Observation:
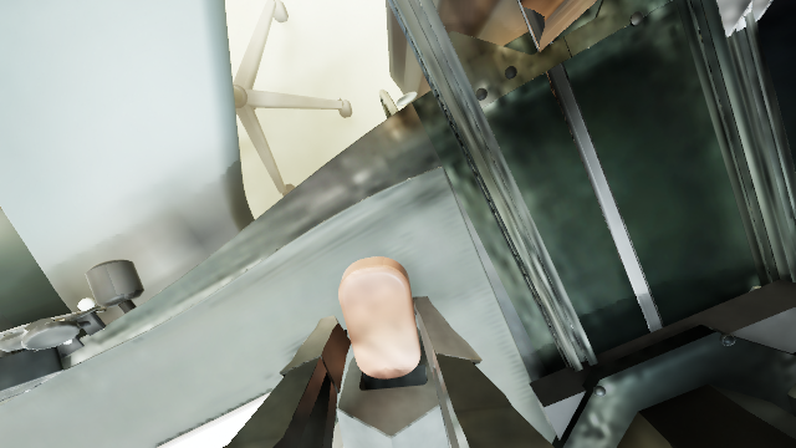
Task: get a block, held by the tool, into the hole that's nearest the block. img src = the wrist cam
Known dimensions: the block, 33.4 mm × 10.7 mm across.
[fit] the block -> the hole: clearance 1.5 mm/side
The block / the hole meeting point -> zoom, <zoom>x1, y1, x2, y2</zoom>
<zoom>280, 230, 480, 430</zoom>
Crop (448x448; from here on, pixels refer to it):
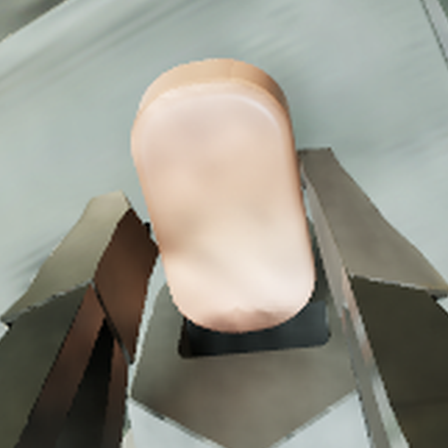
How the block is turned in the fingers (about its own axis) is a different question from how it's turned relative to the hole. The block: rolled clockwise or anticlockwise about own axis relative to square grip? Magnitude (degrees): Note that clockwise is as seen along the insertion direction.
0.1 degrees anticlockwise
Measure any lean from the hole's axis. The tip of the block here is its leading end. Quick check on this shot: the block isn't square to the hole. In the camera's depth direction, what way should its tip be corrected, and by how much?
Toward the camera, 8.4°
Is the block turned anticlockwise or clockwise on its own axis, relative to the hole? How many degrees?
1.6 degrees anticlockwise
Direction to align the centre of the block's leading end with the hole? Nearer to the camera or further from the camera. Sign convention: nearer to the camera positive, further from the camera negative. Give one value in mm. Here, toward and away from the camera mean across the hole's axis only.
0.4
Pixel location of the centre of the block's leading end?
(252, 315)
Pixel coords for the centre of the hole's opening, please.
(254, 328)
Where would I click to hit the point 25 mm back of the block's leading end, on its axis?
(235, 234)
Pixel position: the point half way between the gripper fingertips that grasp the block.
(227, 179)
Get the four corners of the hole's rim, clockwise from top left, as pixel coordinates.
(184, 314), (325, 300), (331, 345), (175, 359)
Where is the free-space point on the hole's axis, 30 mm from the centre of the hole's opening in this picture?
(238, 218)
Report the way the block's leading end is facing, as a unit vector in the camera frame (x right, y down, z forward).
[0.15, 0.93, 0.33]
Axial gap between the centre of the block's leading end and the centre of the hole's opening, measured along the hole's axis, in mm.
3.5 mm
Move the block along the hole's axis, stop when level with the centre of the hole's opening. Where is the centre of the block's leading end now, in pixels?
(254, 327)
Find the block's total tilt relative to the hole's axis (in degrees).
8.9
